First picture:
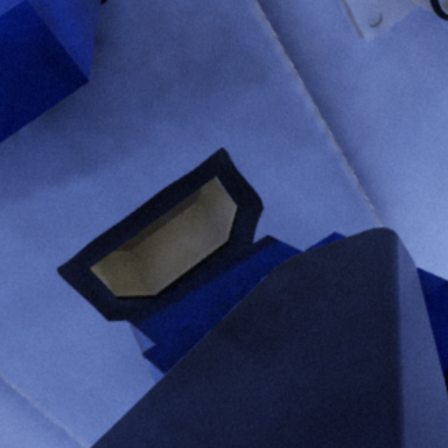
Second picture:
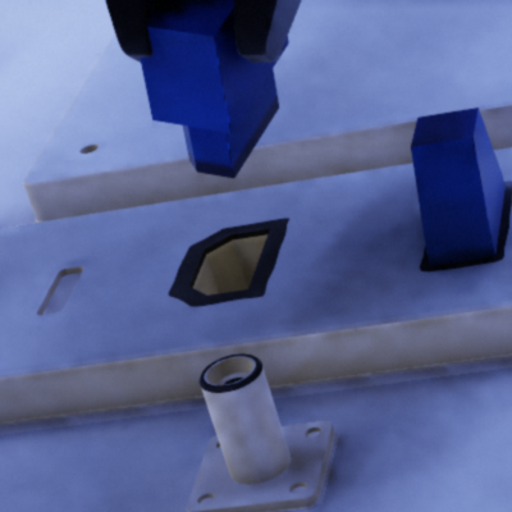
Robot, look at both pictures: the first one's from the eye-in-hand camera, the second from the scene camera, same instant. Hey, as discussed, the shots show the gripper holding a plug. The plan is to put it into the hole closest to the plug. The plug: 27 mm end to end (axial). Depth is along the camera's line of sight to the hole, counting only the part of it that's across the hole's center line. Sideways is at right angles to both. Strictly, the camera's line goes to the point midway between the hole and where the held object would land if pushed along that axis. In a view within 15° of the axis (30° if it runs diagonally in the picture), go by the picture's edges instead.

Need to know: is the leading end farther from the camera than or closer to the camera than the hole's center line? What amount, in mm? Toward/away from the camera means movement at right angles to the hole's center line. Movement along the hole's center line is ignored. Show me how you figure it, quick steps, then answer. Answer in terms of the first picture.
The first picture: leading end at (213, 307), hole at (171, 247)
The second picture: leading end at (232, 138), hole at (230, 261)
Let g be the gap along the axis, d the offset away from the first picture's camera, and s the offset to the right in the first picture
s ≈ 0.3 mm
In the first picture it looks 7.4 mm out along the axis: 0.61 g + 0.79 d = 7.4
In the second picture it looks 17.0 mm out along the axis: 0.9 g + 0.18 d - 0.4 s = 17.0
Solving: g = 20.3 mm, d = -6.3 mm
Final answer: 6.3 mm closer

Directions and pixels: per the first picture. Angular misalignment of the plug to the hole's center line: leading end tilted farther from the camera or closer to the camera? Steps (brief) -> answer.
Leading end at (213, 307)
10 mm back along its center line: (263, 340)
If it were straight, that would be at (253, 367)
The difference has a component of 13.9 px closer to the camera
At about 7.54 px/mm, that's 13.9 / 7.54 = 1.8 mm
Its rear end leans asin(1.8 / 10) = 10° that way, so its leading end points farther from the camera
Final answer: Farther

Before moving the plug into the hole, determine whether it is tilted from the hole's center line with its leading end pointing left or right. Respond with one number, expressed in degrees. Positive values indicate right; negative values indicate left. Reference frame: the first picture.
-12
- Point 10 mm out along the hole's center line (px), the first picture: (200, 291)
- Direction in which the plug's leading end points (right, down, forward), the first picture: [-0.58, -0.18, 0.79]
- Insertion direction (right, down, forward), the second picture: [0.23, 0.85, 0.47]
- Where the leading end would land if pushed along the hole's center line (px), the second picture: (268, 258)
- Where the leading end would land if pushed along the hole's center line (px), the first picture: (150, 210)
